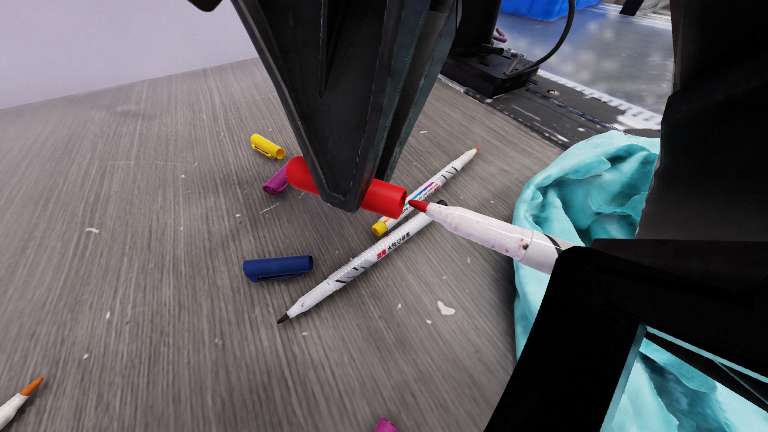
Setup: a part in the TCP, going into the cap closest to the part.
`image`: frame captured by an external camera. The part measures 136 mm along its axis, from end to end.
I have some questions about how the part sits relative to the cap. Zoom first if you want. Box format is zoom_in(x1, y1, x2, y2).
zoom_in(380, 140, 490, 250)
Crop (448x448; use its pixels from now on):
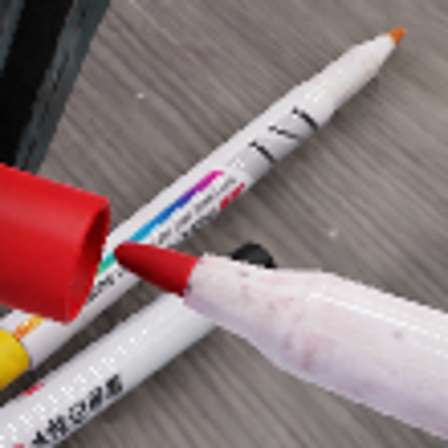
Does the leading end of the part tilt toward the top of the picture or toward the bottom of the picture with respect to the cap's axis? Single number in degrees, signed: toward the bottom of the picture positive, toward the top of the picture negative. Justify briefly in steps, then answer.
Leading end at (115, 249)
20 mm back along its center line: (356, 341)
If it were straight, that would be at (361, 326)
The difference has a component of 16.4 px toward the bottom of the picture
At about 13.28 px/mm, that's 16.4 / 13.28 = 1.2 mm
Its tail end leans asin(1.2 / 20) = 3° that way, so its leading end points toward the top of the picture
So: -3
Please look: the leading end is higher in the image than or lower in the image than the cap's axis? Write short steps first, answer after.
Leading end at (115, 249), cap at (89, 263)
Gap along the axis ≈ 1.4 mm
Pushed straight in, it lands at (99, 244)
Its miss has a component of 20.4 px toward the top of the picture
Scale that way ≈ 12.32 px/mm
Offset = 20.4 / 12.32 = 1.7 mm
So: Higher
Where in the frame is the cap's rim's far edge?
(98, 265)
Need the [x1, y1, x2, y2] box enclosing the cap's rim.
[68, 208, 108, 316]
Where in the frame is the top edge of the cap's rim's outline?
(106, 208)
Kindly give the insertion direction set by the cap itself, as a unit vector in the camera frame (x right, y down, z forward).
[-0.92, -0.31, 0.24]
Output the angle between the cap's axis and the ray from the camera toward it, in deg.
79
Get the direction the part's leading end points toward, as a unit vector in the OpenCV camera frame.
[-0.86, -0.36, 0.37]
